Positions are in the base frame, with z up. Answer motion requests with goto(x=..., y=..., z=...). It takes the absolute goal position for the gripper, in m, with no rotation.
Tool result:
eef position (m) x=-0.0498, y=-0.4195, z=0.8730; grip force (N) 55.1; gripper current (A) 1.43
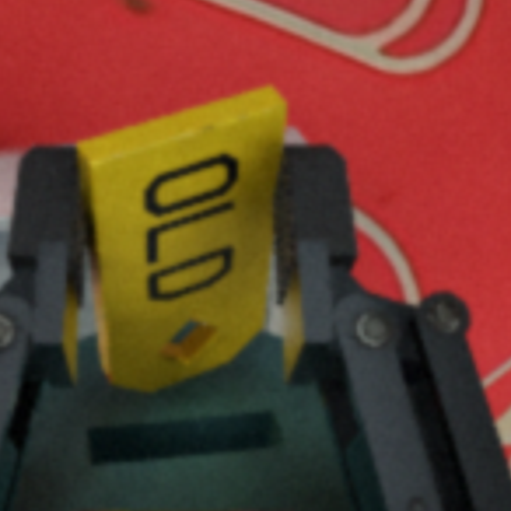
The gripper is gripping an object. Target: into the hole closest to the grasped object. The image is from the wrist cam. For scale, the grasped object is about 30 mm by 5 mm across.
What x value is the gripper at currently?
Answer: -0.0498 m
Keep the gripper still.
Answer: goto(x=-0.0498, y=-0.4195, z=0.8730)
